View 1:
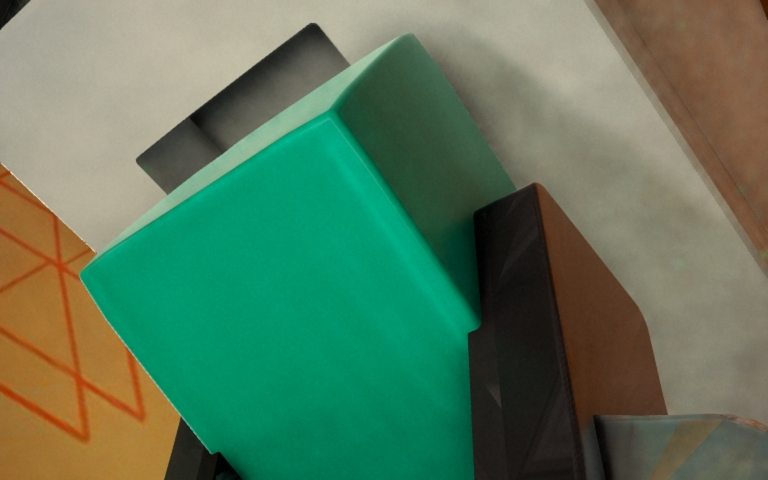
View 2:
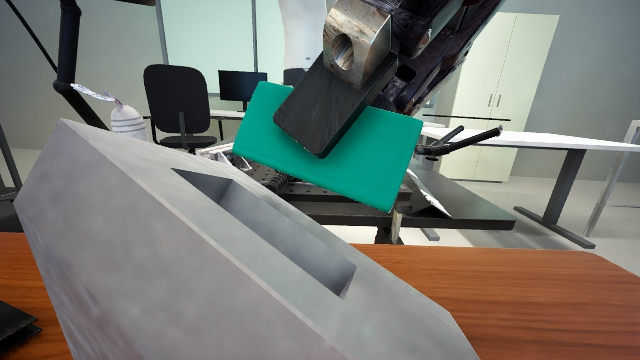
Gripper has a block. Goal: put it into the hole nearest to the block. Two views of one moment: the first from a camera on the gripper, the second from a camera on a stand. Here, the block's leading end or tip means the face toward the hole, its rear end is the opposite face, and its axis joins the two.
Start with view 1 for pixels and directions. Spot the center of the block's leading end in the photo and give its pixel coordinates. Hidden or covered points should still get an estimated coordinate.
x=454, y=318
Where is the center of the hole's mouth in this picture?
x=374, y=271
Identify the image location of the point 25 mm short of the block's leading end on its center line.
x=405, y=457
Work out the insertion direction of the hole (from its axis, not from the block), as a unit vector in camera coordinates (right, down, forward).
[0.13, -0.54, 0.83]
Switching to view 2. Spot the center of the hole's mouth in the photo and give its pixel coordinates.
x=270, y=221
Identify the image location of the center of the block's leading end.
x=312, y=183
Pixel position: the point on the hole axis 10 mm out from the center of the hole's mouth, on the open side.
x=286, y=195
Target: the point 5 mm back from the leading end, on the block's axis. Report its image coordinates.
x=317, y=171
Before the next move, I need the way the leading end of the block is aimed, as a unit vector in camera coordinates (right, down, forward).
[-0.35, 0.93, -0.01]
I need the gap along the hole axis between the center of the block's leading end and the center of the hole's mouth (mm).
17.1 mm
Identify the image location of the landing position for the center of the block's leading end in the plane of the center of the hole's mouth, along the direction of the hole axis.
x=289, y=221
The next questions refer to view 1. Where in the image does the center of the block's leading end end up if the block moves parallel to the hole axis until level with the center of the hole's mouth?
x=462, y=236
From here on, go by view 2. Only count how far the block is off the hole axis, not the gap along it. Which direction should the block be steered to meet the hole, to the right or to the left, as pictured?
It should be steered to the left.
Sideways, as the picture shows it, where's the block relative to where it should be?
Too far right
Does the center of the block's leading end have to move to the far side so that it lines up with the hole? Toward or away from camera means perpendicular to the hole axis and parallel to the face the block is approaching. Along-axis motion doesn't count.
no
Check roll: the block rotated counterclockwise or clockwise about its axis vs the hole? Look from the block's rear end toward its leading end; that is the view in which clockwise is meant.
clockwise
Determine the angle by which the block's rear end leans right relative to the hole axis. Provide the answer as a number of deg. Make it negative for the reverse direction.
-10
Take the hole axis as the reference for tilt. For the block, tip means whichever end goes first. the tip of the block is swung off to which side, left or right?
right
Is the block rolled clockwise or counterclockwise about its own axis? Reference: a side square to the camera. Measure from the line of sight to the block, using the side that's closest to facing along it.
clockwise
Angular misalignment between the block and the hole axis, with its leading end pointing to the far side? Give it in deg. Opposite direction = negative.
-3
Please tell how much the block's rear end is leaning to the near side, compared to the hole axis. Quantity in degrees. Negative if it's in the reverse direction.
-3
